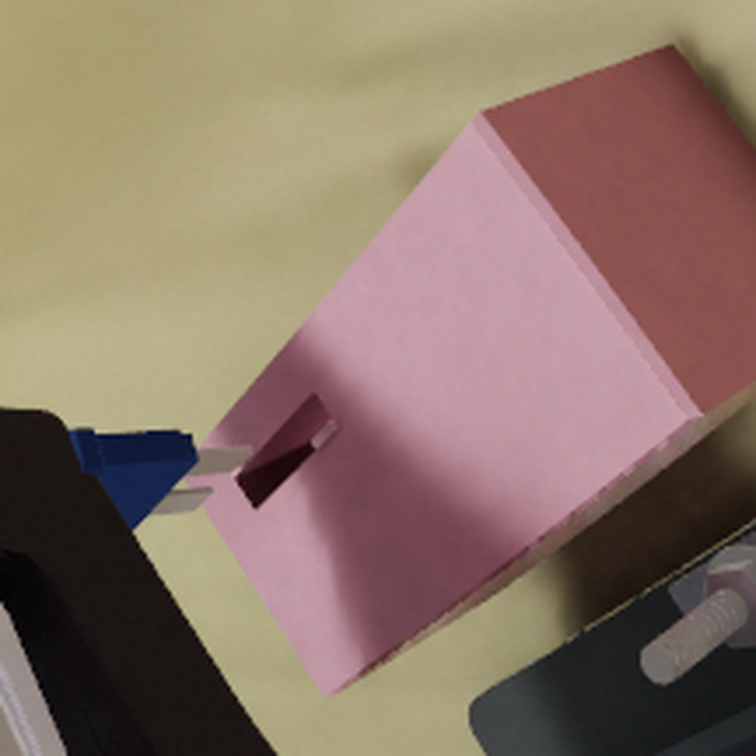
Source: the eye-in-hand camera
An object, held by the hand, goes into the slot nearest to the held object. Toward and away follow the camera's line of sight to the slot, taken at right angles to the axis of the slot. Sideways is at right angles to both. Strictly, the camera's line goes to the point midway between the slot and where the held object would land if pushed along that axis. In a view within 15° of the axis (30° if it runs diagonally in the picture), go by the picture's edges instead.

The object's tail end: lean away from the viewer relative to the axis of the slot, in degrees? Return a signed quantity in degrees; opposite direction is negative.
4

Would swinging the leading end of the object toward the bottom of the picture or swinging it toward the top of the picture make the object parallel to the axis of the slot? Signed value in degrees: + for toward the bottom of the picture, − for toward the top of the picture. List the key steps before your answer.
Leading end at [222, 479]
10 mm back along its center line: [125, 487]
If it were straight, that would be at [138, 519]
The difference has a component of 34.3 px toward the top of the picture
At about 11.01 px/mm, that's 34.3 / 11.01 = 3.1 mm
Its tail end leans asin(3.1 / 10) = 18° that way, so its leading end points toward the bottom of the picture
Final answer: -18
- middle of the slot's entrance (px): [283, 453]
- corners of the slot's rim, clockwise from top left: [314, 390], [338, 426], [255, 511], [233, 478]
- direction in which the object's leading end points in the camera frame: [0.90, 0.00, 0.44]
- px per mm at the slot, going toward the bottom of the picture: 10.3
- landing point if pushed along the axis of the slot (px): [284, 449]
